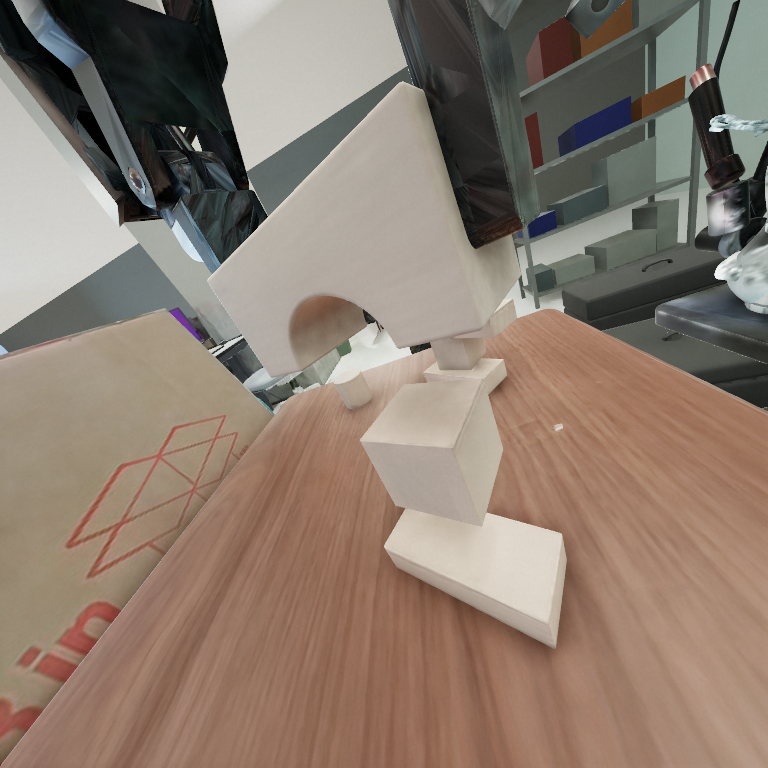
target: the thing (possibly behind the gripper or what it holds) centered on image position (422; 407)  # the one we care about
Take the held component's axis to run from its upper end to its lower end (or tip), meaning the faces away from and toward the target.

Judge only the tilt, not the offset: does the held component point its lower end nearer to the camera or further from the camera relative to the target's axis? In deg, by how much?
nearer, 3°
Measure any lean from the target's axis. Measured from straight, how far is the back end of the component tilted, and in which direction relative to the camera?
3°, away from the camera
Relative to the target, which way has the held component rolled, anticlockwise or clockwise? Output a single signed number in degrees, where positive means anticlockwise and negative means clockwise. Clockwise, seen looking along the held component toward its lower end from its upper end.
-2
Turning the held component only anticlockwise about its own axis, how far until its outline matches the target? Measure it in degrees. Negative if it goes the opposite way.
+2
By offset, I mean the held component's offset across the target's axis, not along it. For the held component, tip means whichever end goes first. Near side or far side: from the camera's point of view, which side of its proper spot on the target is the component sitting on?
Near side
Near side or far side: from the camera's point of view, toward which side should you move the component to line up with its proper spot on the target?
Far side
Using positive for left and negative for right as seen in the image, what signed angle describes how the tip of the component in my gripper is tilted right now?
-2°
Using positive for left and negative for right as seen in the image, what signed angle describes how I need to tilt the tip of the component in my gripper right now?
2°
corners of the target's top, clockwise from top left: (402, 383), (484, 376), (453, 447), (357, 440)
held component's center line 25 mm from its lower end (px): (328, 229)
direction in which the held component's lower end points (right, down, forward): [0.41, 0.84, 0.35]
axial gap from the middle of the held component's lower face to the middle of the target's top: 26.1 mm
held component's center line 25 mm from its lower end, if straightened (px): (331, 227)
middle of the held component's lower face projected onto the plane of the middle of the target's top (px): (413, 418)
